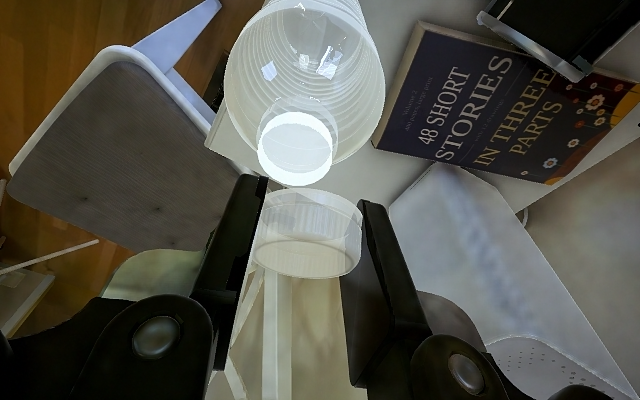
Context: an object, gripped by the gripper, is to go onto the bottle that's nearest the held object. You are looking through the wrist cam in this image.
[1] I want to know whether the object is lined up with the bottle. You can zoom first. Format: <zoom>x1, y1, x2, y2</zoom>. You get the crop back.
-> <zoom>200, 30, 450, 280</zoom>
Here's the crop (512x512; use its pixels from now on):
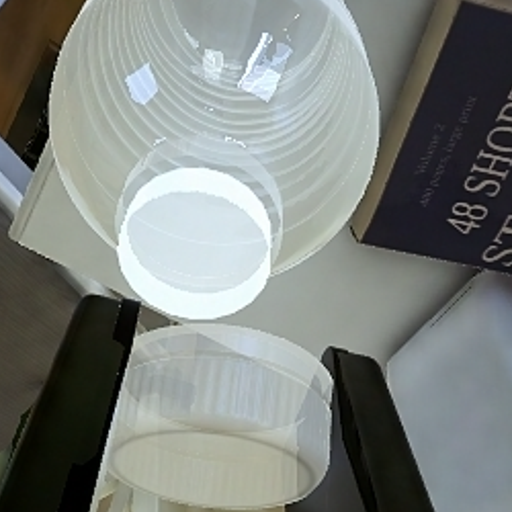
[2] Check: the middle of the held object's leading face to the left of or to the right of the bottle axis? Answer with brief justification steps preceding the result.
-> Leading end at (222, 387), bottle at (194, 260)
Gap along the axis ≈ 18.7 mm
Pushed straight on, it lands at (230, 296)
Its miss has a component of 40.1 px to the right
Scale that way ≈ 6.9 px/mm
Offset = 40.1 / 6.9 = 5.8 mm
=> right
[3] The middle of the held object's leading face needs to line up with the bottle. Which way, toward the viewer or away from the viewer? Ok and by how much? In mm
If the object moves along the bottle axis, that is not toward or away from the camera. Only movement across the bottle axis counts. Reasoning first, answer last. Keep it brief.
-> Leading end at (222, 387), bottle at (194, 260)
Gap along the axis ≈ 18.7 mm
Pushed straight on, it lands at (230, 296)
Its miss has a component of 30.3 px away from the viewer
Scale that way ≈ 5.6 px/mm
Offset = 30.3 / 5.6 = 5.4 mm
=> toward, 5.4 mm
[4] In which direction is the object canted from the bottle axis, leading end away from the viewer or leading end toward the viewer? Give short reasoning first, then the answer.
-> Leading end at (222, 387)
10 mm back along its center line: (213, 462)
If it were straight, that would be at (216, 451)
The difference has a component of 13.5 px away from the viewer
At about 5.35 px/mm, that's 13.5 / 5.35 = 2.5 mm
Its back end leans asin(2.5 / 10) = 14° that way, so its leading end points toward the viewer
=> toward
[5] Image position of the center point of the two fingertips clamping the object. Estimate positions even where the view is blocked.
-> (216, 385)
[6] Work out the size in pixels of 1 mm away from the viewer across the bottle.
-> 5.9
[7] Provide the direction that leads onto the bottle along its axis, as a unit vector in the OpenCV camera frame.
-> [0.04, -0.67, 0.74]
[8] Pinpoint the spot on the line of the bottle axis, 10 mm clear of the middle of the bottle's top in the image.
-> (186, 304)
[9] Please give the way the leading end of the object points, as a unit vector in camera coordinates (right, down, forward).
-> [0.08, -0.83, 0.54]
